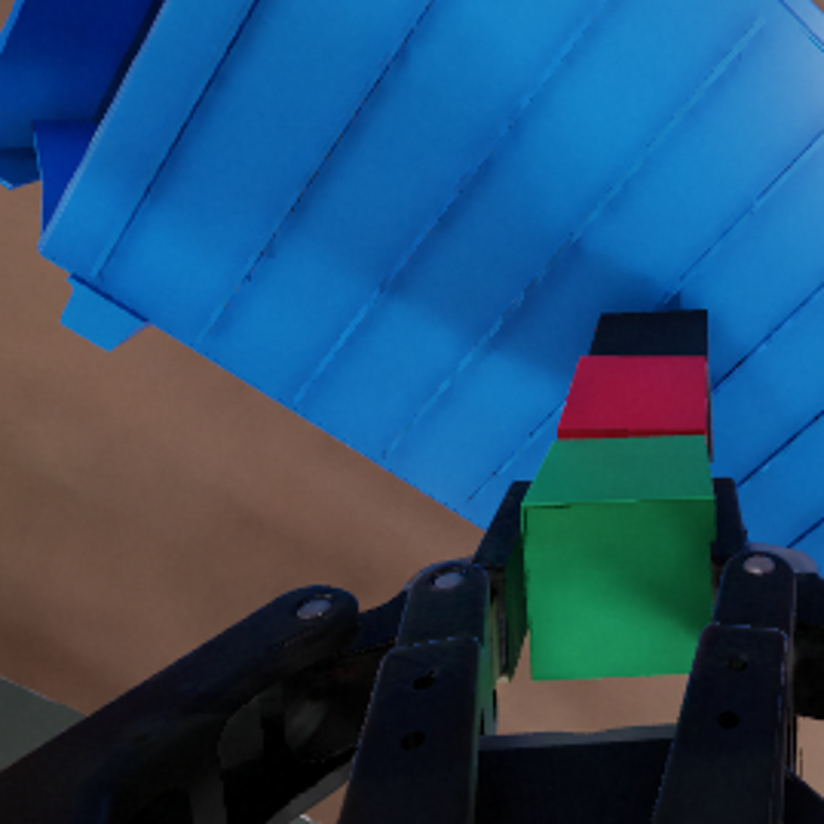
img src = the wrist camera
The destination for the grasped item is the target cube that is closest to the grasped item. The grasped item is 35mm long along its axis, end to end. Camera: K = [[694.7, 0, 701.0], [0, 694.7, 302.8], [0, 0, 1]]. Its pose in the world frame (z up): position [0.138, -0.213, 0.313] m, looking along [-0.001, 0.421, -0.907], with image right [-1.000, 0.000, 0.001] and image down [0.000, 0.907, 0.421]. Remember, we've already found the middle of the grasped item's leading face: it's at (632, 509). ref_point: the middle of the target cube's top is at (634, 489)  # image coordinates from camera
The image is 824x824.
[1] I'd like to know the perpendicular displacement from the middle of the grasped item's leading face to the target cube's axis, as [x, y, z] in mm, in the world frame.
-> [0.1, 0.1, 0.0]
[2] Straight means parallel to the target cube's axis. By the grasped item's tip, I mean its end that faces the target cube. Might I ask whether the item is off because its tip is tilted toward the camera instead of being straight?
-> No
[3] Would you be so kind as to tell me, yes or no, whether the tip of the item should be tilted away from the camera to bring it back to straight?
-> No
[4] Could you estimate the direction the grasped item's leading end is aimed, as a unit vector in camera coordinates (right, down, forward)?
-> [-0.04, -0.14, 0.99]
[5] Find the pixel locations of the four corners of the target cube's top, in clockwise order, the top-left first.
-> (555, 429), (707, 429), (706, 545), (567, 545)
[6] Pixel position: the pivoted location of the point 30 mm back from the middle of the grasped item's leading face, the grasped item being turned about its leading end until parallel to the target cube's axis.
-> (618, 614)
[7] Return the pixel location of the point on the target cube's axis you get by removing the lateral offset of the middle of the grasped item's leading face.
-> (631, 509)
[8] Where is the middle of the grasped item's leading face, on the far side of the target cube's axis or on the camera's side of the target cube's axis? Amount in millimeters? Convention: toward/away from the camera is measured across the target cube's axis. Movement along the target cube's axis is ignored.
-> 0 mm
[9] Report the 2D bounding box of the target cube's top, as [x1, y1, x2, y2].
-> [555, 429, 707, 545]
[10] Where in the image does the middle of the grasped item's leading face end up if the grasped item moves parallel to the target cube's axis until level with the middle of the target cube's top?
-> (634, 489)
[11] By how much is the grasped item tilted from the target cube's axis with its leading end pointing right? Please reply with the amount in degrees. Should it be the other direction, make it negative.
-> 0
